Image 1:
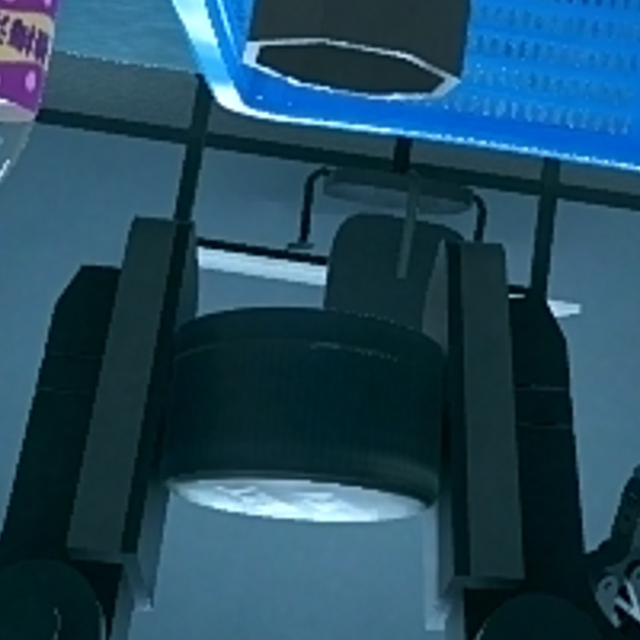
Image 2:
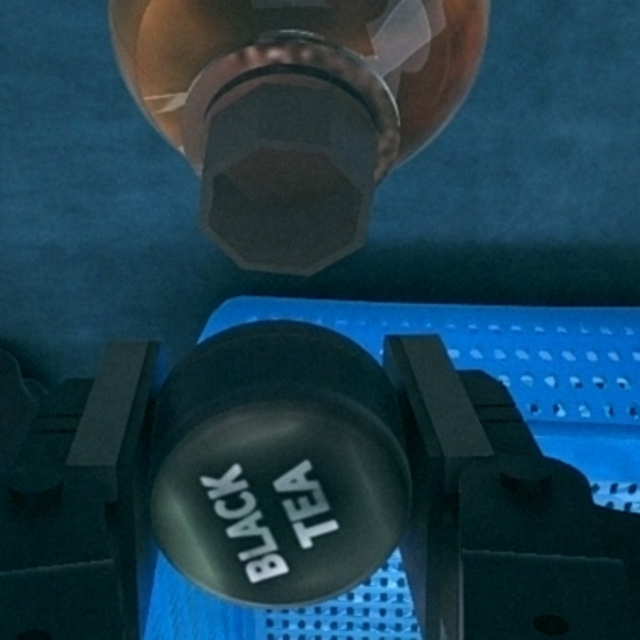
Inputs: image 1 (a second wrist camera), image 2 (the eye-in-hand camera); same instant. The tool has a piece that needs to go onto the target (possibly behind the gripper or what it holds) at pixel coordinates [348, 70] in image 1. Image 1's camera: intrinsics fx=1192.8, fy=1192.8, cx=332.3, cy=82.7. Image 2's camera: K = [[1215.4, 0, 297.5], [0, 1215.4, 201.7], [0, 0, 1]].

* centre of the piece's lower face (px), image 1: [309, 347]
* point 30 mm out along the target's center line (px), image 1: [305, 350]
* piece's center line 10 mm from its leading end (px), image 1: [302, 439]
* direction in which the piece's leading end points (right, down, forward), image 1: [0.07, -0.88, 0.47]
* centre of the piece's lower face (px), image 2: [276, 426]
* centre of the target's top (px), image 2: [284, 210]
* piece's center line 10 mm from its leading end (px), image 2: [278, 477]
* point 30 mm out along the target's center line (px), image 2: [272, 375]
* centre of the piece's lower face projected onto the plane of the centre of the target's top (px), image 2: [287, 262]
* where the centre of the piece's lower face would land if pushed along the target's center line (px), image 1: [348, 89]
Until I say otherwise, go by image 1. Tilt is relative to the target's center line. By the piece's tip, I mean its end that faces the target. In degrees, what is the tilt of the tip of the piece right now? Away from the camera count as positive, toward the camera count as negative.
+15°
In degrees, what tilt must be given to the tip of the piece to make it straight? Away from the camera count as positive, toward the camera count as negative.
-15°
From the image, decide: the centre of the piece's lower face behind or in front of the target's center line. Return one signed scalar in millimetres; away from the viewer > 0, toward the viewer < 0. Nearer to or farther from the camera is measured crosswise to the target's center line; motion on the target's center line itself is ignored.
9
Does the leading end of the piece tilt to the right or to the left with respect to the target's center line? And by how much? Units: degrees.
left, 4°
